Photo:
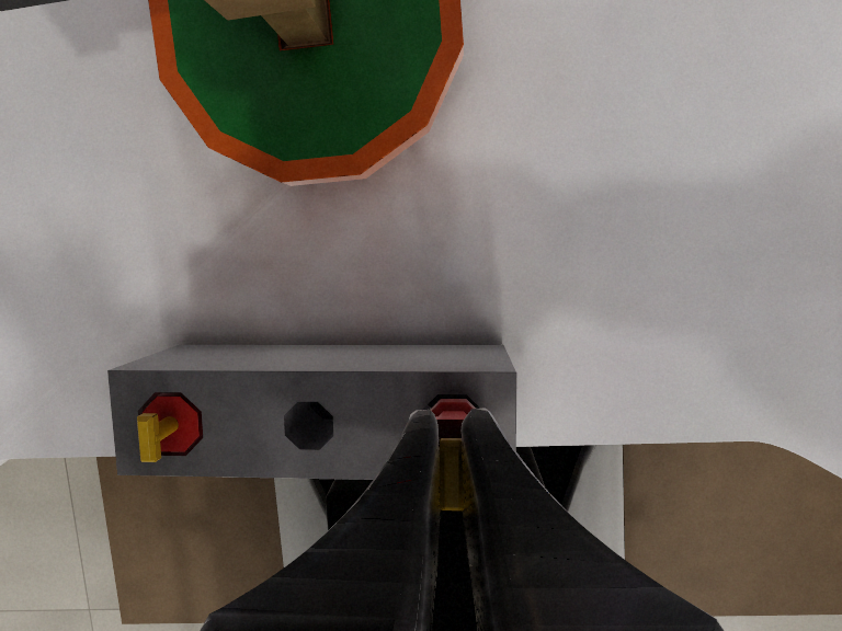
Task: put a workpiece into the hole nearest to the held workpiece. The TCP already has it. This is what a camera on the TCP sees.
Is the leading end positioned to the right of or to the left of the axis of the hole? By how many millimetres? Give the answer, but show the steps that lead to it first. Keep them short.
Leading end at [454, 429], hole at [452, 427]
Gap along the axis ≈ 3.1 mm
Pushed straight in, it lands at [454, 425]
Its miss has a component of 1.7 px to the right
Scale that way ≈ 3.18 px/mm
Offset = 1.7 / 3.18 = 0.5 mm
Answer: right, 0.5 mm
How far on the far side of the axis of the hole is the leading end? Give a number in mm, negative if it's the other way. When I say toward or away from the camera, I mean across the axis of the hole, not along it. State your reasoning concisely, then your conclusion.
Leading end at [454, 429], hole at [452, 427]
Gap along the axis ≈ 3.1 mm
Pushed straight in, it lands at [454, 425]
Its miss has a component of 1.8 px nearer to the camera
Scale that way ≈ 3.05 px/mm
Offset = 1.8 / 3.05 = 0.6 mm
Answer: -0.6
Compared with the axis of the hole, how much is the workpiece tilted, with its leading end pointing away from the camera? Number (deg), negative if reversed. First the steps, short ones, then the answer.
If it were straight, the workpiece would be seen about 20° from end-on
It's seen about 10° from end-on
Its back end leans 20 - 10 = 10° nearer to the camera, so its leading end points further from the camera
Answer: 10
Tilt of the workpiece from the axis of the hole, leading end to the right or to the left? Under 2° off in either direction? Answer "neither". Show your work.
Leading end at [454, 429]
50 mm back along its center line: [451, 471]
If it were straight, that would be at [452, 510]
The difference has a component of 1.6 px to the left
At about 4.67 px/mm, that's 1.6 / 4.67 = 0.3 mm
Its back end leans asin(0.3 / 50) = 0° that way
Answer: neither
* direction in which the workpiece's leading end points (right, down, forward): [0.07, 0.04, 1.00]
